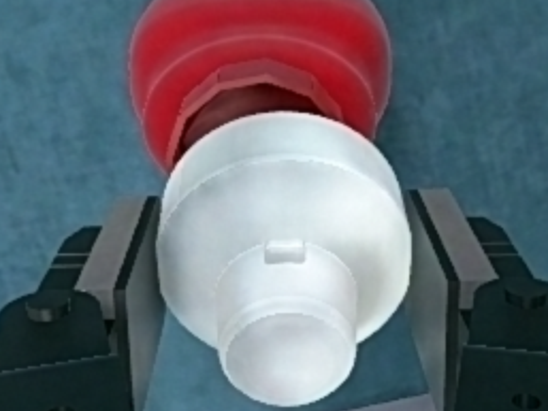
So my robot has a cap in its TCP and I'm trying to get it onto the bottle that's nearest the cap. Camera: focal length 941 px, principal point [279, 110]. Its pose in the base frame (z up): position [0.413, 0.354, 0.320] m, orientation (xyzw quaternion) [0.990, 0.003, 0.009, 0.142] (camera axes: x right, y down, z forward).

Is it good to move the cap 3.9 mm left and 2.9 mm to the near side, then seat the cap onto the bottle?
No. Tilt the cap's back end 12 deg to the near side, pivoting on its leading end. Then make that move, and slide it straight on.

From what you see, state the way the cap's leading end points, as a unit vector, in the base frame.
[-0.01, 0.21, -0.98]

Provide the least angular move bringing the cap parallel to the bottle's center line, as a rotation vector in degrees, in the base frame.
[-12, 0, 0]

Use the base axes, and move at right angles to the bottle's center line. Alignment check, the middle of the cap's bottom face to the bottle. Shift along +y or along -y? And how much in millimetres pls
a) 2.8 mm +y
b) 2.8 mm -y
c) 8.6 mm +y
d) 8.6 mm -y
a

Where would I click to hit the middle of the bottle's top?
[259, 165]

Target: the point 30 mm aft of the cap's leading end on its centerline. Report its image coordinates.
[287, 334]

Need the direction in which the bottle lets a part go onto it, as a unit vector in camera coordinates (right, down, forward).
[-0.02, -0.28, 0.96]

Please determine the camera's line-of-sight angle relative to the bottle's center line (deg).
20 deg

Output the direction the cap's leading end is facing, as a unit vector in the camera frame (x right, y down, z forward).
[-0.02, -0.48, 0.88]

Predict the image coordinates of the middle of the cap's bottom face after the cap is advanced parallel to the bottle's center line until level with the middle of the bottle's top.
[280, 179]
